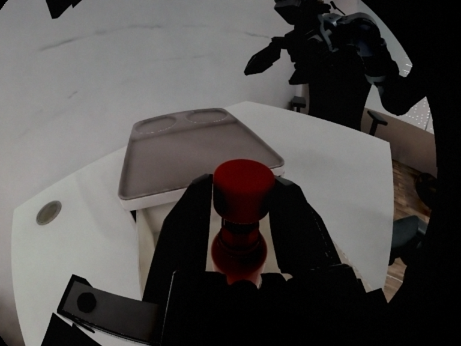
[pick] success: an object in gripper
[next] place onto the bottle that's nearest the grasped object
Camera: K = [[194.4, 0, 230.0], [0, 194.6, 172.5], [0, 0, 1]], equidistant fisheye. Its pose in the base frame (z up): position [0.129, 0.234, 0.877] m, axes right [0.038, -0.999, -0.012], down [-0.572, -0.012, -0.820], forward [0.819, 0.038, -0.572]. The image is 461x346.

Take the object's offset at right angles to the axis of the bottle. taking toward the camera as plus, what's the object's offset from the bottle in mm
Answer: +5.5 mm
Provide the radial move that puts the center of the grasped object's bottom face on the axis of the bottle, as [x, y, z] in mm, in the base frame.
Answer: [5.5, 0.2, 0.0]
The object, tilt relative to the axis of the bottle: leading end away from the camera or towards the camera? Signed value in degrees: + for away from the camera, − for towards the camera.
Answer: -2.5
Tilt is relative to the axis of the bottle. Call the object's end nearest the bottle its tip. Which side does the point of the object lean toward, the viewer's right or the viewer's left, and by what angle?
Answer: The viewer's left, 2.9°
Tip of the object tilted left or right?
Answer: Left
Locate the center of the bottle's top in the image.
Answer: [240, 219]
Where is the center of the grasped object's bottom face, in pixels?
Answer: [241, 203]
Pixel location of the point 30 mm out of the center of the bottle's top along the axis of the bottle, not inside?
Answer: [241, 181]
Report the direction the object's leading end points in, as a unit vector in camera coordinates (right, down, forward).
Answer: [-0.04, 0.84, 0.54]
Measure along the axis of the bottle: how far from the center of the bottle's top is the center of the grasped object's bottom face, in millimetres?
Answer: 19.0 mm
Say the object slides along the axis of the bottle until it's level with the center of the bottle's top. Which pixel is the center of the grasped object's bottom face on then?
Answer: [240, 225]
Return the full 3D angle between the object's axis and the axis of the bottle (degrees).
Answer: 3.8°
